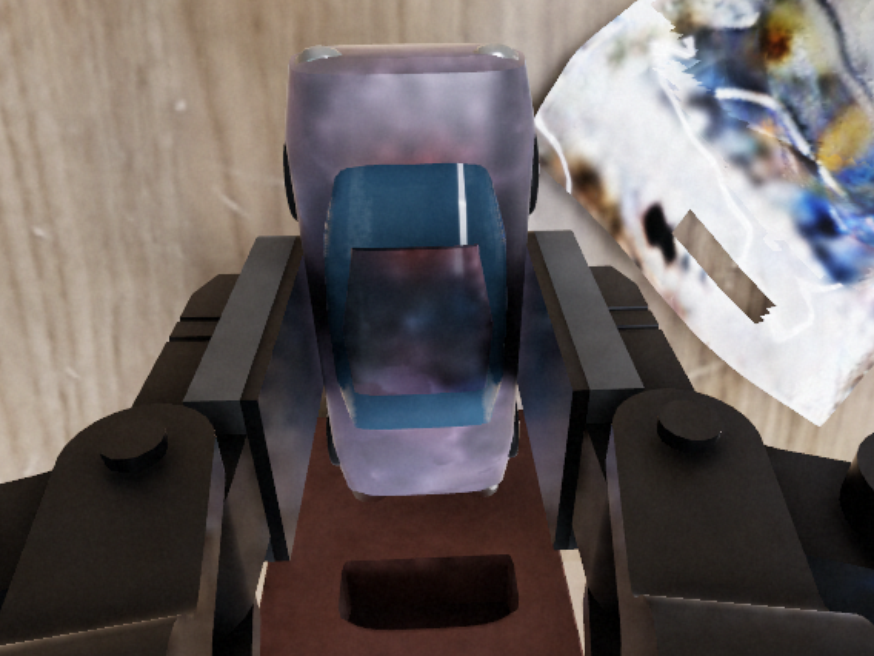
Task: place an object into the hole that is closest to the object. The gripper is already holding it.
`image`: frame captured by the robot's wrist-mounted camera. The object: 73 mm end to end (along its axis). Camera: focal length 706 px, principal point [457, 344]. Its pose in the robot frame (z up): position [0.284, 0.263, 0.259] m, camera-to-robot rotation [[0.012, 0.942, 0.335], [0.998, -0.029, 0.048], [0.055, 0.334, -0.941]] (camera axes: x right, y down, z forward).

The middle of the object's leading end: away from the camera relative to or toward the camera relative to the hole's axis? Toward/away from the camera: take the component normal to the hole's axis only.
away
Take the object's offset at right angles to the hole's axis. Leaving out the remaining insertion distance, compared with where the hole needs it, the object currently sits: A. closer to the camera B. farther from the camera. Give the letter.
B
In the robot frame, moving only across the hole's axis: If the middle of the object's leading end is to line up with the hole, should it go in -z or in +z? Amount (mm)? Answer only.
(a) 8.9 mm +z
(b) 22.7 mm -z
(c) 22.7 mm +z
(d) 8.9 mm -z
a
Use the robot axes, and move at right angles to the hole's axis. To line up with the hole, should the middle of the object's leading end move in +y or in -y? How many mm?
0.0 mm
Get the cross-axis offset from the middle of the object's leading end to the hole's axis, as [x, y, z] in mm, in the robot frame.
[2.5, 0.0, 8.9]
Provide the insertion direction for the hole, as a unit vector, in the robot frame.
[0.96, 0.00, -0.27]
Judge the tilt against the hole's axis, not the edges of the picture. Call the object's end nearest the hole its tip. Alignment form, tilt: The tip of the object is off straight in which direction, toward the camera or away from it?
The tip is off straight by 3.6° away from the camera.
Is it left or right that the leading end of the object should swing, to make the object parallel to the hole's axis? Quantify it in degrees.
0.3 degrees left
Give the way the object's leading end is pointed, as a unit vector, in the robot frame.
[0.94, 0.01, -0.33]
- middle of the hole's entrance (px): [428, 591]
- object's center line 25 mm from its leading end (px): [421, 379]
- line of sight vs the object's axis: 39.7 degrees
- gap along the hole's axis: 15.2 mm
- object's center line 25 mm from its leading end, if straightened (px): [422, 372]
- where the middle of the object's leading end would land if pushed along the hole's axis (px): [427, 547]
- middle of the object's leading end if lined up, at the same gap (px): [427, 532]
